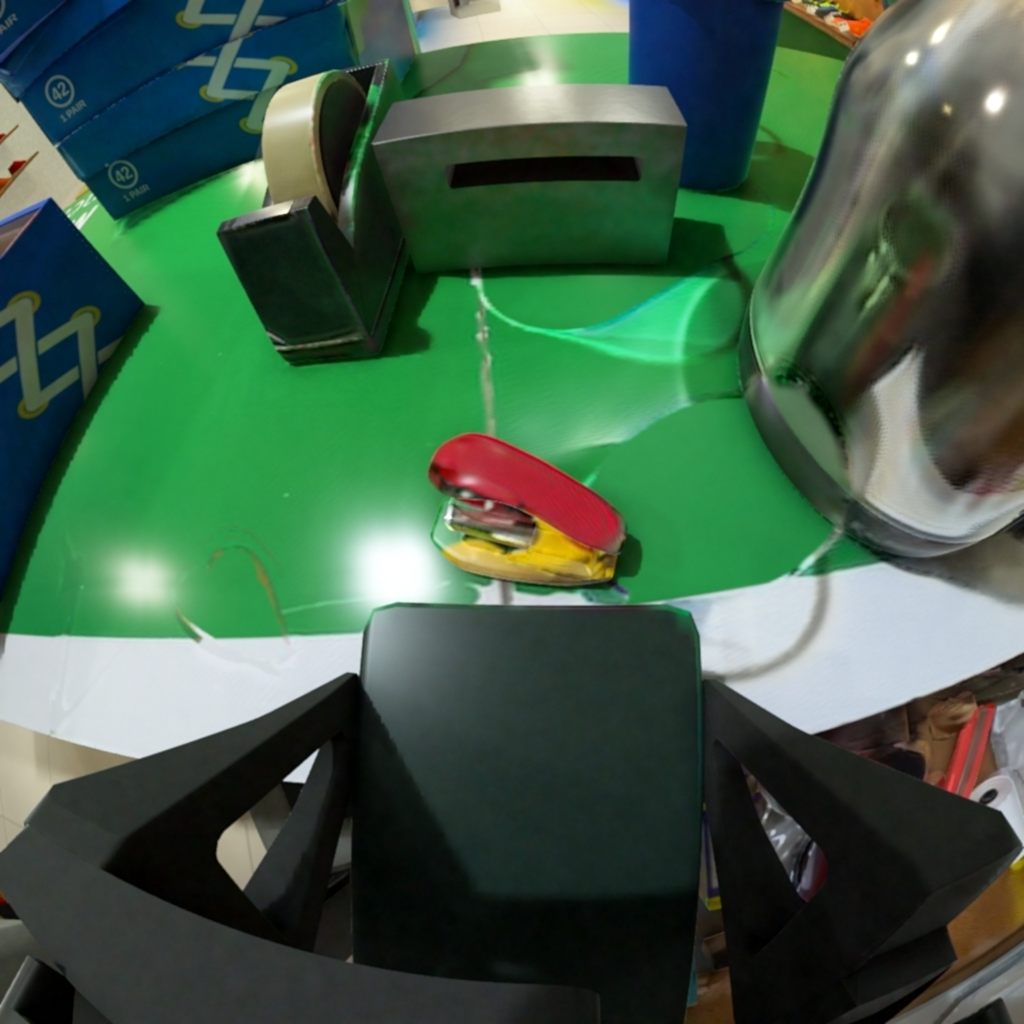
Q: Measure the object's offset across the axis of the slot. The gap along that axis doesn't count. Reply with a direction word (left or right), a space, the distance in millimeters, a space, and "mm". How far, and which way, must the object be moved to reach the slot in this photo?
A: right 3 mm

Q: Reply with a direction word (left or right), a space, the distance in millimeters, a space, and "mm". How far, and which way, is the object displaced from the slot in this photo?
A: left 3 mm

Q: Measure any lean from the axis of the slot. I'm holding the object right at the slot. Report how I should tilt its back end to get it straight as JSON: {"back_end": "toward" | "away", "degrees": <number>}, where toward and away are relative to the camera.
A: {"back_end": "away", "degrees": 3}
